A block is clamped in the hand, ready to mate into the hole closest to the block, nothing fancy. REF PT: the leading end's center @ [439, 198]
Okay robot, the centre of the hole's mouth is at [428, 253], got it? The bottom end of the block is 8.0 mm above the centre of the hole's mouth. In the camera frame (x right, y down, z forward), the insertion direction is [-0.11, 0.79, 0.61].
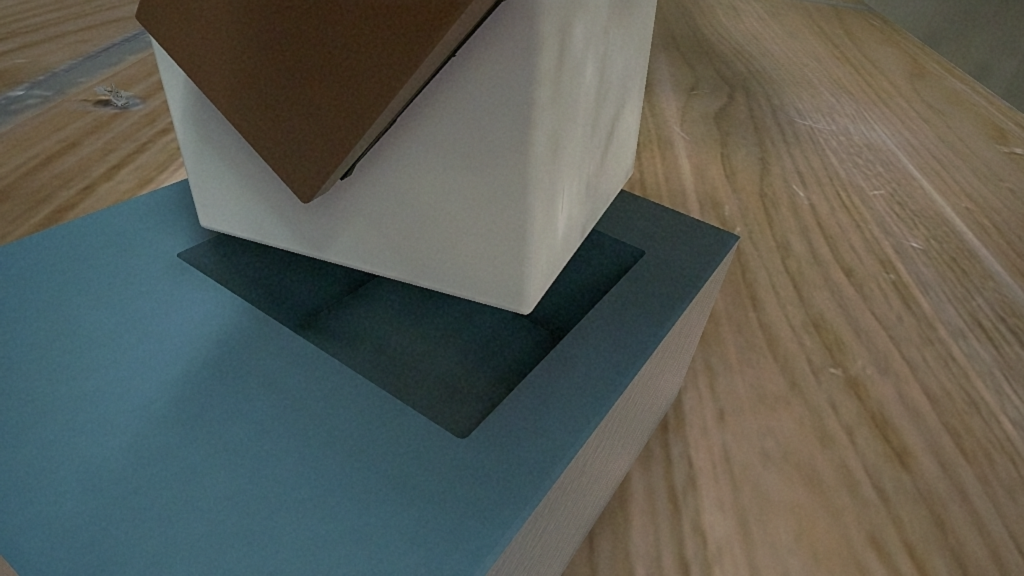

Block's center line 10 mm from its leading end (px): [437, 141]
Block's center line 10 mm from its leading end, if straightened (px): [442, 144]

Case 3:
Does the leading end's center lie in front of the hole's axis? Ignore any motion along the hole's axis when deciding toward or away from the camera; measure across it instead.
No

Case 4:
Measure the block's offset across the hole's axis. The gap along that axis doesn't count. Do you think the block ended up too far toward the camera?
No

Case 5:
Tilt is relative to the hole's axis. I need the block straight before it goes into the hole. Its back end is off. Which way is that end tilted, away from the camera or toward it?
Away from the camera.

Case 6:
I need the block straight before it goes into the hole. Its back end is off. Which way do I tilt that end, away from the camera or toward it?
Toward the camera.

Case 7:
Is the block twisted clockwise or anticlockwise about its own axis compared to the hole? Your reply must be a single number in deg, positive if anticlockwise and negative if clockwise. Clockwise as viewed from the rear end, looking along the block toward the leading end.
10

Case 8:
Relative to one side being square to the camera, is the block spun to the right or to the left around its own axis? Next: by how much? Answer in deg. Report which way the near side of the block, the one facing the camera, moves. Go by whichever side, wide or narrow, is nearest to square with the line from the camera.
30° left
